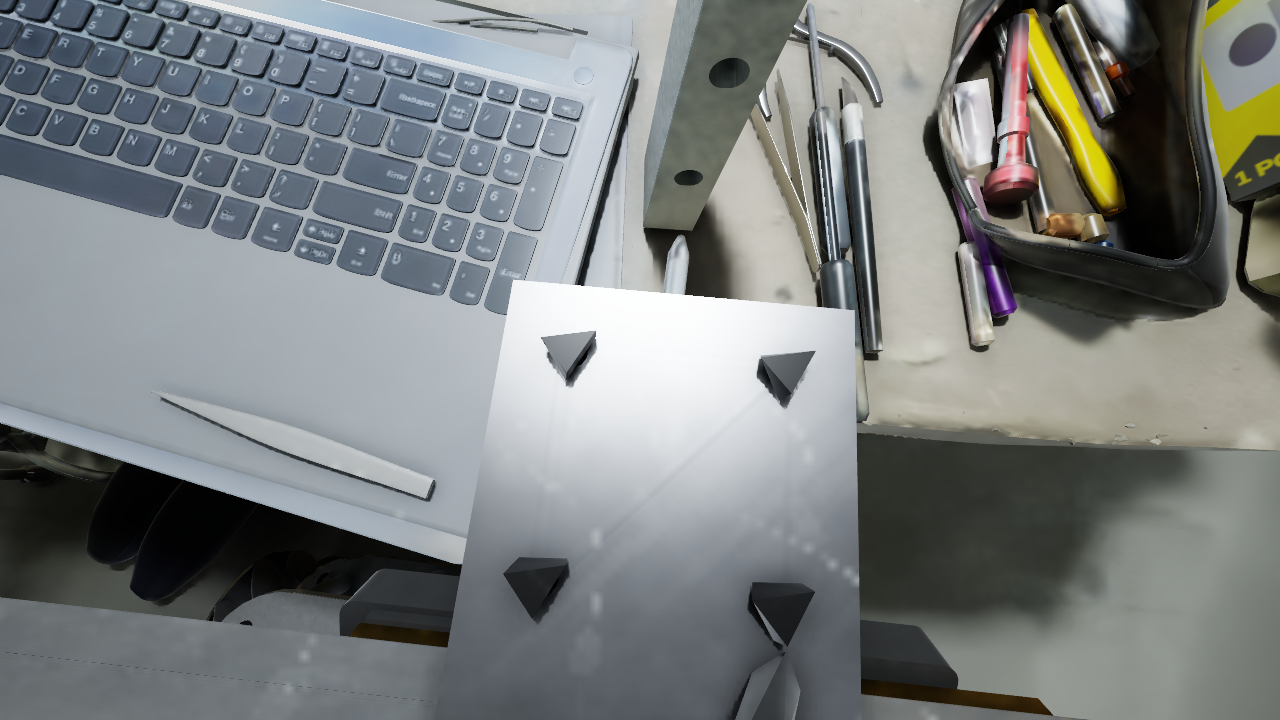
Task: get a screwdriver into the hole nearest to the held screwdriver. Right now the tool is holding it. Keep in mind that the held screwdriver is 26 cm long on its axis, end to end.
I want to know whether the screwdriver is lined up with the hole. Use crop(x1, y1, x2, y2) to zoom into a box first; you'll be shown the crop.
crop(570, 130, 770, 330)
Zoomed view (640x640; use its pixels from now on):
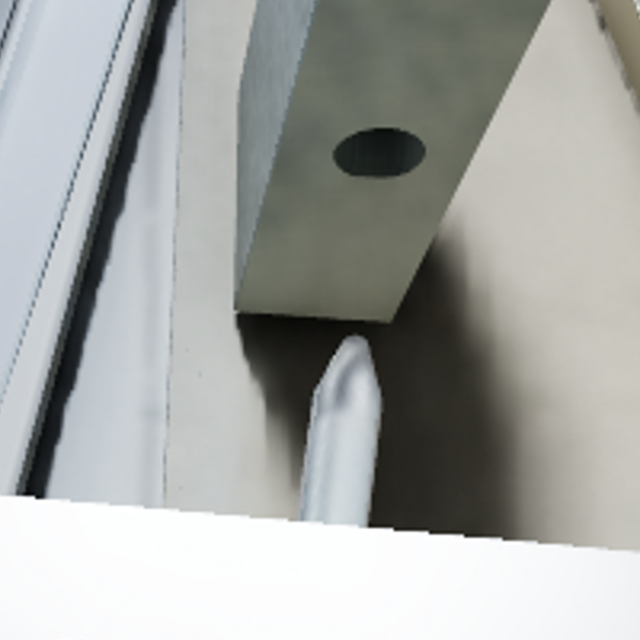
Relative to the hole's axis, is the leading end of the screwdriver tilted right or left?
right
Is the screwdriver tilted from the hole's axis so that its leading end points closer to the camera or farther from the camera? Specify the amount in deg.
farther, 15°
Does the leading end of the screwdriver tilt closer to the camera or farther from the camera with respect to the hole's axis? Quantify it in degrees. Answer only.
farther, 15°
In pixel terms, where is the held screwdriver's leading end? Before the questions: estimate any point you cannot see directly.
[355, 336]
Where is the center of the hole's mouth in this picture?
[379, 154]
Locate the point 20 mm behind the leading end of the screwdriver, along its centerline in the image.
[337, 481]
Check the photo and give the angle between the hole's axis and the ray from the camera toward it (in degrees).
59°
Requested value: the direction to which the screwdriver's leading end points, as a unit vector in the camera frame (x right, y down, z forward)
[0.14, -0.90, 0.40]
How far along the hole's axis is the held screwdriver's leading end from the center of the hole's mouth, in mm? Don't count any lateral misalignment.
23.0 mm
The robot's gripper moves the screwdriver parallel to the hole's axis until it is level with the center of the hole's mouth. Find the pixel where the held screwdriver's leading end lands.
[357, 153]
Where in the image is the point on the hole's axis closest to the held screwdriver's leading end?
[378, 337]
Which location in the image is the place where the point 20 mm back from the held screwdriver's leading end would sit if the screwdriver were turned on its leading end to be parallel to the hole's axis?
[354, 503]
